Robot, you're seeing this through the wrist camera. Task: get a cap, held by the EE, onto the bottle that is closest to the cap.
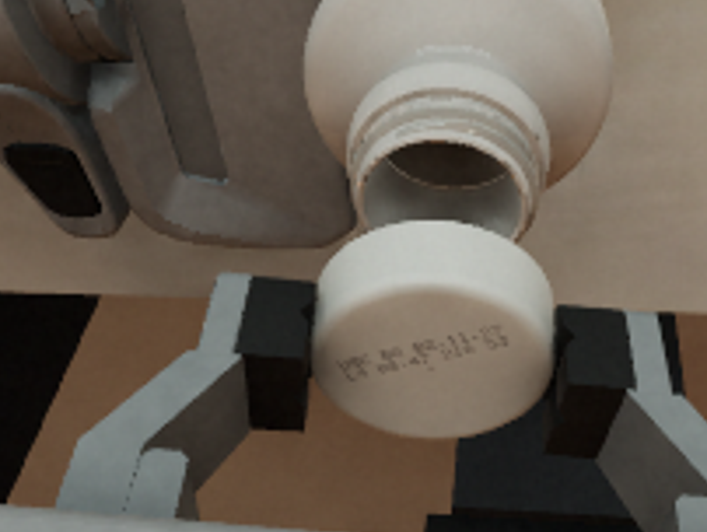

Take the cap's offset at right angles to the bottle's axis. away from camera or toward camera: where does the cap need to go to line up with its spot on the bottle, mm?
away from camera, 3.8 mm
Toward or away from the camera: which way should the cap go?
Away from the camera
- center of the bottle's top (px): [441, 209]
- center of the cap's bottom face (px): [433, 310]
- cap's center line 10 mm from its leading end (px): [431, 356]
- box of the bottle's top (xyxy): [354, 134, 530, 273]
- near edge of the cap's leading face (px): [444, 218]
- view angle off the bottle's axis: 40 degrees
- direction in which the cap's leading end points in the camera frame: [0.05, -0.75, 0.66]
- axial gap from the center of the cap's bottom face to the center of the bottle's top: 29.8 mm
